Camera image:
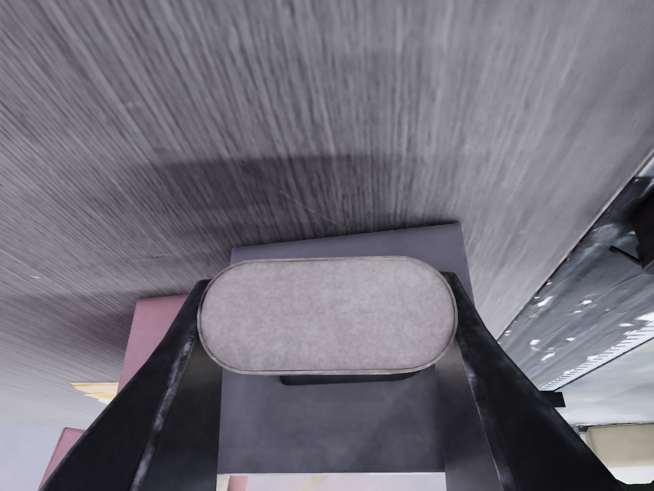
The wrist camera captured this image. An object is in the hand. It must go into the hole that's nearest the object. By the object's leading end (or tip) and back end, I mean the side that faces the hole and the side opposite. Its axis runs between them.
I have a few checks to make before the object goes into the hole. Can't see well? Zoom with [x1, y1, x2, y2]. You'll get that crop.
[190, 141, 540, 491]
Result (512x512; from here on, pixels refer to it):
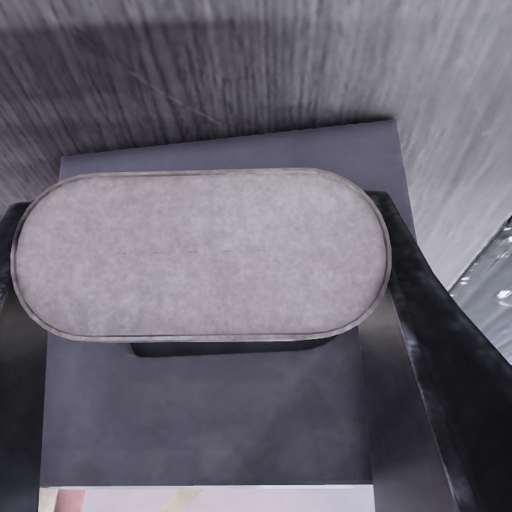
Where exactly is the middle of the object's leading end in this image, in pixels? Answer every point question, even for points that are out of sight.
(207, 275)
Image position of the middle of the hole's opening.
(222, 292)
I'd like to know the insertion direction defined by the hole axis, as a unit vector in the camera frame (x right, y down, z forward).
[0.22, 0.47, 0.85]
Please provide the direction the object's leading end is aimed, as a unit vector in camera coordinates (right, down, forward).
[0.05, 0.29, 0.96]
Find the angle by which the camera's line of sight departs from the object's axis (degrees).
6 degrees
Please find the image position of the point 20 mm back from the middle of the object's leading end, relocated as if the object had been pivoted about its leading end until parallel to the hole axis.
(189, 247)
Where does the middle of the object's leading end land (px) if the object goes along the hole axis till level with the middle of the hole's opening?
(225, 301)
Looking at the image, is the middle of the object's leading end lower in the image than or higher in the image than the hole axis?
lower
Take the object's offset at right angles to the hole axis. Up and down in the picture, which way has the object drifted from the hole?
Down
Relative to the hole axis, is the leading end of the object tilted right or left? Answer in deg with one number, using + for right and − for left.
-9
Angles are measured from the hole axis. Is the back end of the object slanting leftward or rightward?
It slants rightward.
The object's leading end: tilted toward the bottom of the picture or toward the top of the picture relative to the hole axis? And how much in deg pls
up, 12 degrees
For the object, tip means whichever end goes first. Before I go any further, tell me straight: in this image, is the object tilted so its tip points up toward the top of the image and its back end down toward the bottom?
Yes
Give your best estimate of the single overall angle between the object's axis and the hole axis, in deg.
15 degrees
